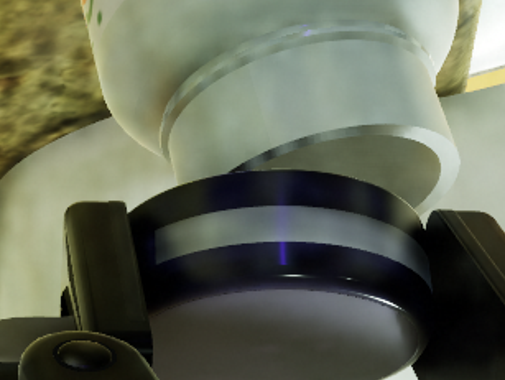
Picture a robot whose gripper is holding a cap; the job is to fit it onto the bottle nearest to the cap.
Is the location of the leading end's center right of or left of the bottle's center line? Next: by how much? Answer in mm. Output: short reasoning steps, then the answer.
Leading end at (263, 244), bottle at (322, 199)
Gap along the axis ≈ 5.3 mm
Pushed straight on, it lands at (253, 209)
Its miss has a component of 68.6 px left
Scale that way ≈ 7.78 px/mm
Offset = 68.6 / 7.78 = 8.8 mm
So: left, 8.8 mm
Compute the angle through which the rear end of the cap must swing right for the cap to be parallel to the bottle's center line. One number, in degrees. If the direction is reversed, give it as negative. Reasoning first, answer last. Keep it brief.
Leading end at (263, 244)
10 mm back along its center line: (267, 315)
If it were straight, that would be at (282, 313)
The difference has a component of 14.8 px left
At about 8.08 px/mm, that's 14.8 / 8.08 = 1.8 mm
Its rear end leans asin(1.8 / 10) = 10° that way, so its leading end points right
So: 10
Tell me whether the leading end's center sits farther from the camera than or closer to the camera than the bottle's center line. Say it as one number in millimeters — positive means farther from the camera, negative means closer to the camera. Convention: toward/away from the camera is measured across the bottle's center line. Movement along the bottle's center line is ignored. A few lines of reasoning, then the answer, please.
Leading end at (263, 244), bottle at (322, 199)
Gap along the axis ≈ 5.3 mm
Pushed straight on, it lands at (253, 209)
Its miss has a component of 9.9 px closer to the camera
Scale that way ≈ 3.39 px/mm
Offset = 9.9 / 3.39 = 2.9 mm
So: -2.9
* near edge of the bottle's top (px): (307, 135)
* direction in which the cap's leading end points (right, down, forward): [0.04, -0.88, 0.46]
